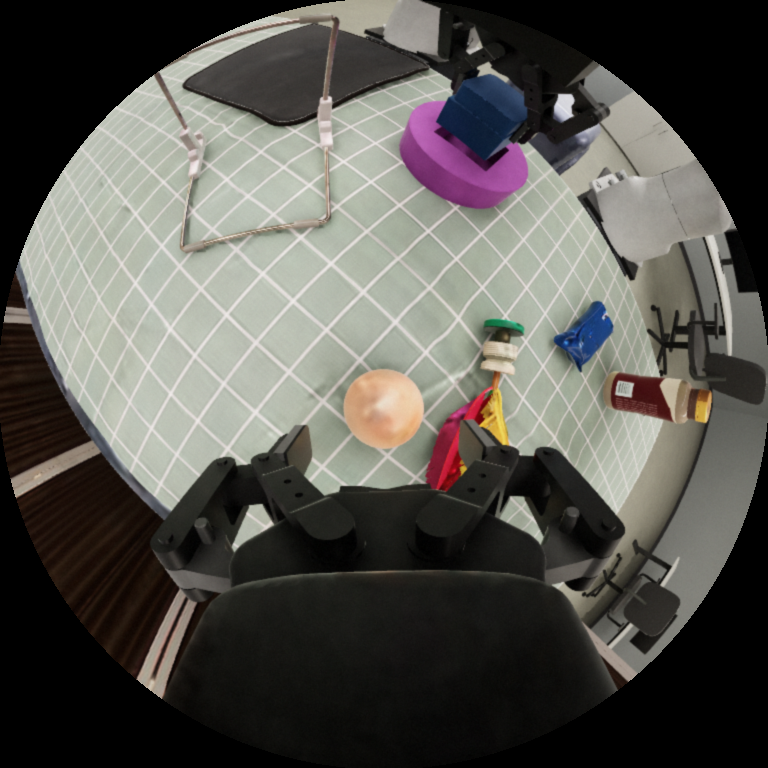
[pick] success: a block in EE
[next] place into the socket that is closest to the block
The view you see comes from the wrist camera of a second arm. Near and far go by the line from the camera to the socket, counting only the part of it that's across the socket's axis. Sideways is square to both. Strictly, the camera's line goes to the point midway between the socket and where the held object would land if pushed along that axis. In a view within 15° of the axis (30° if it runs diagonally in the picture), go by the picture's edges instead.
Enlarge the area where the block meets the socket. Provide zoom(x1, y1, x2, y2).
zoom(380, 30, 550, 200)
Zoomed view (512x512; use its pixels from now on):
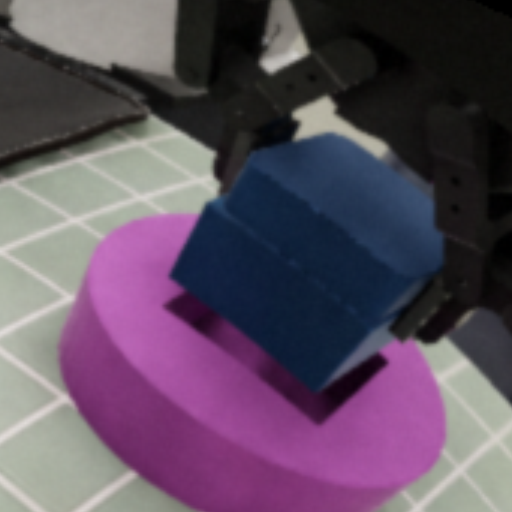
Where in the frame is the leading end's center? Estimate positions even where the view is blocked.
(290, 304)
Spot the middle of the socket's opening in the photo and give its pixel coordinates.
(284, 331)
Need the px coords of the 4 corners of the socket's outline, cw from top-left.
(160, 306), (251, 253), (390, 362), (319, 427)
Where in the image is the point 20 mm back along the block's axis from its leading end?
(315, 270)
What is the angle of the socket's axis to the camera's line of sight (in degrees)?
55
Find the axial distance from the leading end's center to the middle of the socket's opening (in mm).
12.3
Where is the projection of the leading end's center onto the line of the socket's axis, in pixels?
(300, 311)
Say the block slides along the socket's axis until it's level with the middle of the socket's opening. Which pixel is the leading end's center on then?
(274, 324)
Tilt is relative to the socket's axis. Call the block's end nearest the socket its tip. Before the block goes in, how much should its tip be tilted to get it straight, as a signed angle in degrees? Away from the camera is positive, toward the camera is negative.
-4°
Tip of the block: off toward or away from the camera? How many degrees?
Away, 4°
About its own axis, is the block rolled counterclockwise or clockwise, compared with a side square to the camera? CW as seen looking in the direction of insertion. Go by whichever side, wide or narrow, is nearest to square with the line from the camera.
Clockwise
